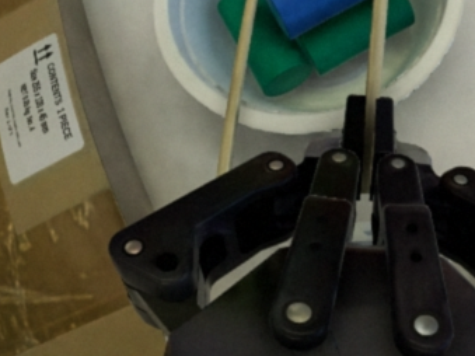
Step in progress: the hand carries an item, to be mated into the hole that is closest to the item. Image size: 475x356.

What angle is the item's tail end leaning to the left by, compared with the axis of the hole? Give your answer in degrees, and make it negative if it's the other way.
0
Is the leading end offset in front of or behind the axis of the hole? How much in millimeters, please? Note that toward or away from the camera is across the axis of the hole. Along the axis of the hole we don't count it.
in front, 7 mm
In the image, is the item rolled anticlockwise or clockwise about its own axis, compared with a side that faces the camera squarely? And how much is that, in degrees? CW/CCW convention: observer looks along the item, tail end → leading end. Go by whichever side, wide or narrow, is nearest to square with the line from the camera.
Unclear from this view: probably between 22° clockwise and 25° anticlockwise. A closer look or another angle would help.
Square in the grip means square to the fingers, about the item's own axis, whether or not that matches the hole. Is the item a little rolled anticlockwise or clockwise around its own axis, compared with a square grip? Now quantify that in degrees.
Unclear from this view: somewhere between 16° clockwise and 31° anticlockwise. A closer look or another angle would help.
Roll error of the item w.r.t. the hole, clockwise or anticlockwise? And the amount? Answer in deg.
Unclear from this view: probably between 22° clockwise and 25° anticlockwise. I'd look again from closer, or from another side.
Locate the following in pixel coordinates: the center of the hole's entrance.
[372, 232]
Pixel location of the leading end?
[364, 192]
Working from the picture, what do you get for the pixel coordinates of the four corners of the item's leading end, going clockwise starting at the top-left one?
[356, 190], [369, 191], [372, 194], [358, 193]
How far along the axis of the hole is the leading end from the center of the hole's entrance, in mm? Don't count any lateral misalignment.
18 mm
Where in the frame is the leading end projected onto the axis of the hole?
[376, 189]
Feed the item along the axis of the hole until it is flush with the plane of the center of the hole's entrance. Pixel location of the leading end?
[360, 237]
